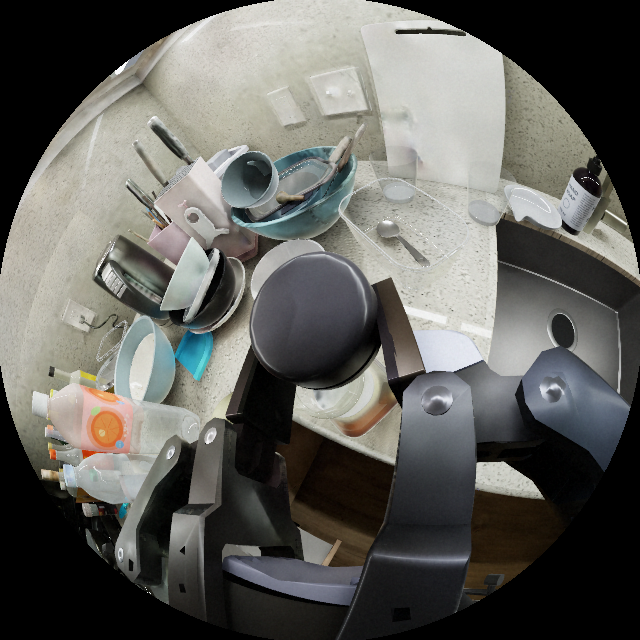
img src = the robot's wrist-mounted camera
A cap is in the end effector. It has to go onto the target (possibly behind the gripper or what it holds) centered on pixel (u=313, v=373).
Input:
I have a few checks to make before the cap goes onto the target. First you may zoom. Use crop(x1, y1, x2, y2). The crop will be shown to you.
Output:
crop(210, 210, 450, 450)
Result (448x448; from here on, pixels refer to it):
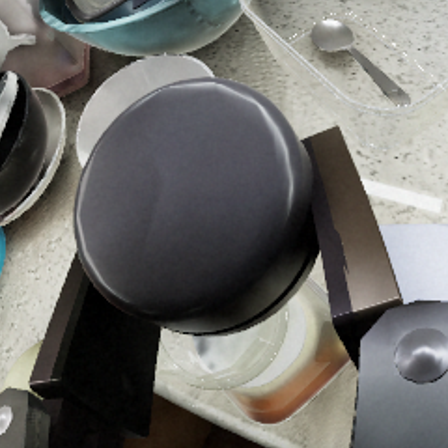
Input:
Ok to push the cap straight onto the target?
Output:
Not yet. Swing the cap's tail end 6° to the right, pivoting on its leading end. Shift the cap 11.6 mm to the left and 10.9 mm toward the bottom of the picture. Then guide it straight on.
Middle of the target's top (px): (193, 305)
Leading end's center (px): (211, 218)
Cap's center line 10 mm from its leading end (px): (184, 196)
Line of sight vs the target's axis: 23°
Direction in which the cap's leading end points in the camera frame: [0.42, 0.35, 0.83]
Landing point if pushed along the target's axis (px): (243, 253)
